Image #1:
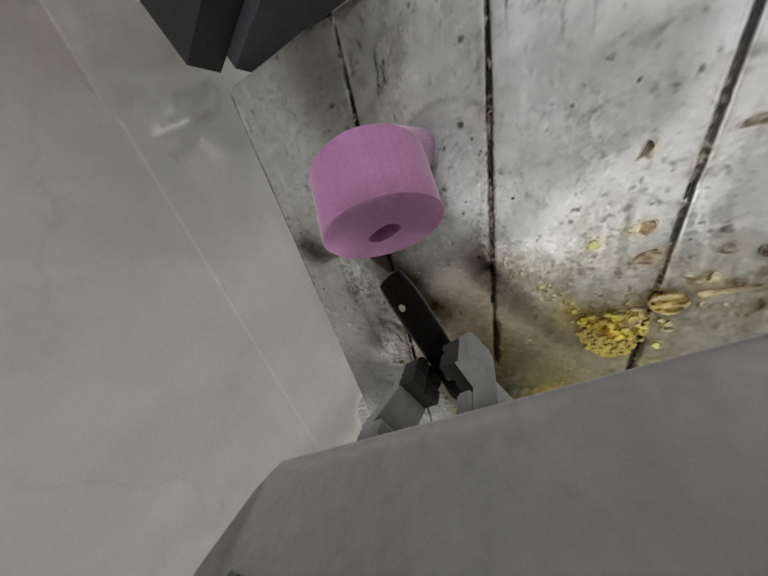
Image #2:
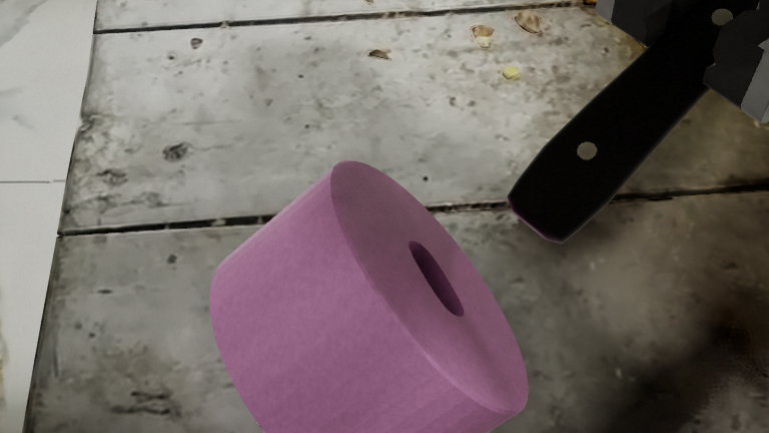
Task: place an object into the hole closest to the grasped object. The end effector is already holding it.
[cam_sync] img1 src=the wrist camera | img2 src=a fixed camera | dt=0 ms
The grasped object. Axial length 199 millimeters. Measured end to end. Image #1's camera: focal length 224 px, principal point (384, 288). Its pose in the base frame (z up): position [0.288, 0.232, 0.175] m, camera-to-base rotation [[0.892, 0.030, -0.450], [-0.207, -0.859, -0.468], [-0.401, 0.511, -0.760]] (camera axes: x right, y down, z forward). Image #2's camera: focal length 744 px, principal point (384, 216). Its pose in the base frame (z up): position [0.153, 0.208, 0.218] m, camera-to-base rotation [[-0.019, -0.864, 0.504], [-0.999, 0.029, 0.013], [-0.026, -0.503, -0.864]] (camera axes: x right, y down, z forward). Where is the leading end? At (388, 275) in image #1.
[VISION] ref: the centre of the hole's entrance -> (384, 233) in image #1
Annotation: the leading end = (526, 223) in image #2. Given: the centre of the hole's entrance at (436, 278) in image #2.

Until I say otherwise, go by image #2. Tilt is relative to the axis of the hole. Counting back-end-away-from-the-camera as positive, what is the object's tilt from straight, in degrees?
16 degrees
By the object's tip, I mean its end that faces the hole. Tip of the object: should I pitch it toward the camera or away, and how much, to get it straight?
Away, 16°
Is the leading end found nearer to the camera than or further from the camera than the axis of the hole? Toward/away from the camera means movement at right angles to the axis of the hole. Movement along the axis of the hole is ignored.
Nearer
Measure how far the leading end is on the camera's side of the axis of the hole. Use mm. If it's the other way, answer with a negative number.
+3
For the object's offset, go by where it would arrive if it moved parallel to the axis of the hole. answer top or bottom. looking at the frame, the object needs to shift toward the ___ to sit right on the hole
top
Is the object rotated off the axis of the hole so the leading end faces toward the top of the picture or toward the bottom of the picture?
Down
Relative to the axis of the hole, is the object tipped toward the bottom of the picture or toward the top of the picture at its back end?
Up
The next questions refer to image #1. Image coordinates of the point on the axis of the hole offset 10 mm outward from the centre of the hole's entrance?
(388, 249)
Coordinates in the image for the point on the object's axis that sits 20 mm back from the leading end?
(408, 306)
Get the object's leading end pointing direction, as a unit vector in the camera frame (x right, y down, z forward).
[-0.53, -0.83, 0.19]
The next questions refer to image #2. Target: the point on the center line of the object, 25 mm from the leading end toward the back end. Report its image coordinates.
(608, 143)
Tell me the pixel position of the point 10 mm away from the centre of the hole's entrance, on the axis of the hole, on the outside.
(469, 253)
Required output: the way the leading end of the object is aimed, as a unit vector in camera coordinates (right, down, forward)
[-0.71, 0.70, 0.03]
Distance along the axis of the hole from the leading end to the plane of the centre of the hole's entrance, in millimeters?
25 mm
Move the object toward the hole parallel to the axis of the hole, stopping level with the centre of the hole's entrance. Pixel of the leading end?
(438, 287)
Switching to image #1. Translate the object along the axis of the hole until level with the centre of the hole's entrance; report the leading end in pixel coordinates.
(377, 235)
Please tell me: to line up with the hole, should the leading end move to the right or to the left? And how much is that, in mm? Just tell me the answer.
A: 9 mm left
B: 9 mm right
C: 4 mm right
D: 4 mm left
C
